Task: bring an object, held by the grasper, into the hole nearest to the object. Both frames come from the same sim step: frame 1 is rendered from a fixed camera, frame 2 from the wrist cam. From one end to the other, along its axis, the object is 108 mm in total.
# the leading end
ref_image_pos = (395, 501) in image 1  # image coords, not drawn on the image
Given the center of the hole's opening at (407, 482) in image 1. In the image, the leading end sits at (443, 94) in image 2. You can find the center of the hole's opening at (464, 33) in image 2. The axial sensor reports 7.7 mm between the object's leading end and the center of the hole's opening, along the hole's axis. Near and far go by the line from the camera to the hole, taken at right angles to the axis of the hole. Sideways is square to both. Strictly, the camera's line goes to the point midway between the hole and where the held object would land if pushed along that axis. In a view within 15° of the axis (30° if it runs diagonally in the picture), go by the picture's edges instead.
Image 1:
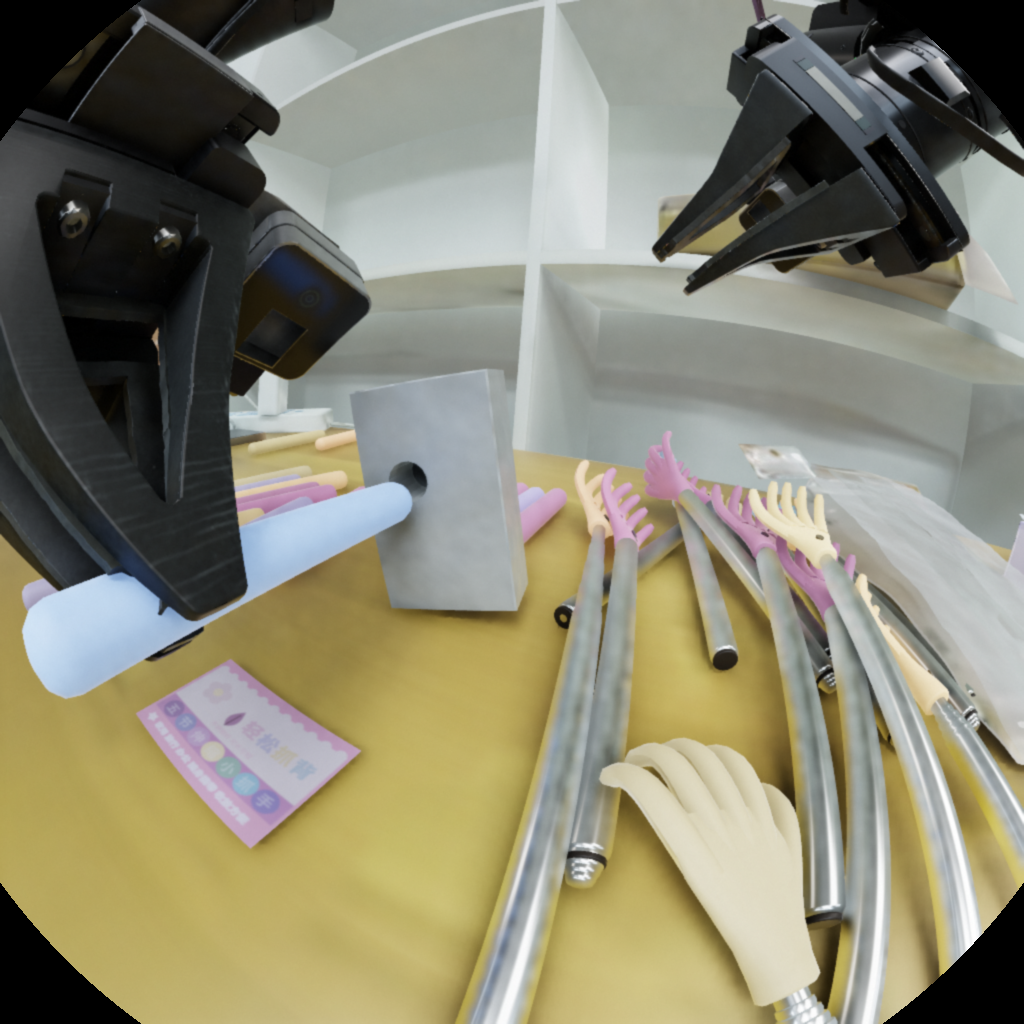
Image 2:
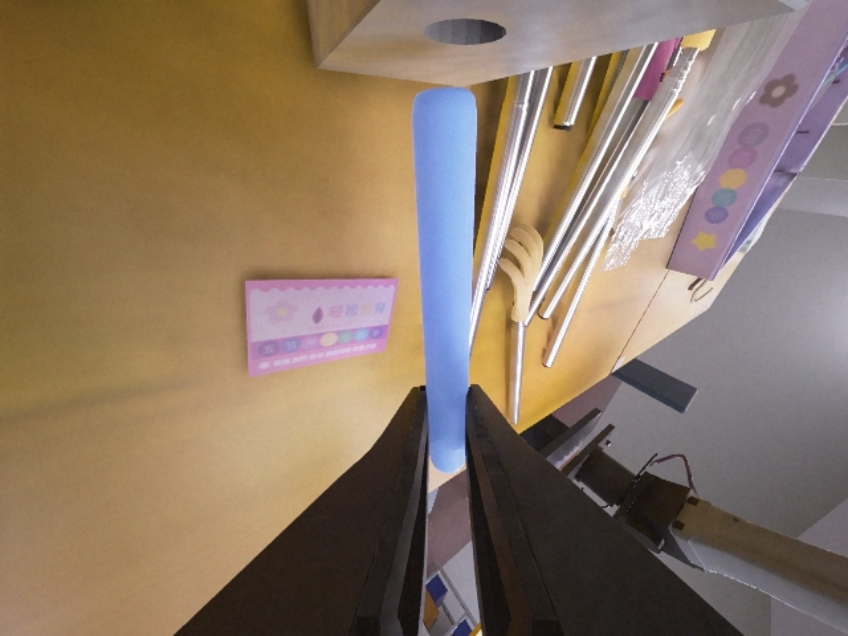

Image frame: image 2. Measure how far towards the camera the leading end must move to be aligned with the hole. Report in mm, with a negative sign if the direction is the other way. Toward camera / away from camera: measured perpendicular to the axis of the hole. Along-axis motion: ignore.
2.9
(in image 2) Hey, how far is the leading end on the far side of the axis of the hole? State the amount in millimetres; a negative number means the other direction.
2.9
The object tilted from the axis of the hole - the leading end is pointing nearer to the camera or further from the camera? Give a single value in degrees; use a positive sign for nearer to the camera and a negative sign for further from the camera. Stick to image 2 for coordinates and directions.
-4
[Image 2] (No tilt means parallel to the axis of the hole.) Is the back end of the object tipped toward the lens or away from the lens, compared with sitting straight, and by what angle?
Toward the lens, 4°
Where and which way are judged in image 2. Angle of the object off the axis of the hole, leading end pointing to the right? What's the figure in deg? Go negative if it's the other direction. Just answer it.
-5
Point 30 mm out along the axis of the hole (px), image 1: (359, 509)
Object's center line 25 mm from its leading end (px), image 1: (354, 517)
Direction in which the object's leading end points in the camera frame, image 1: [0.19, -0.19, 0.96]
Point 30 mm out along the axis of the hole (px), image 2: (450, 219)
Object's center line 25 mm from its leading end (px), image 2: (445, 229)
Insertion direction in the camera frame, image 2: [0.03, -0.85, -0.53]
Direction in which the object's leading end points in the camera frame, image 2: [-0.05, -0.89, -0.46]
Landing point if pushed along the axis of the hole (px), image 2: (446, 38)
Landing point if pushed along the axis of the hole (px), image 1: (406, 494)
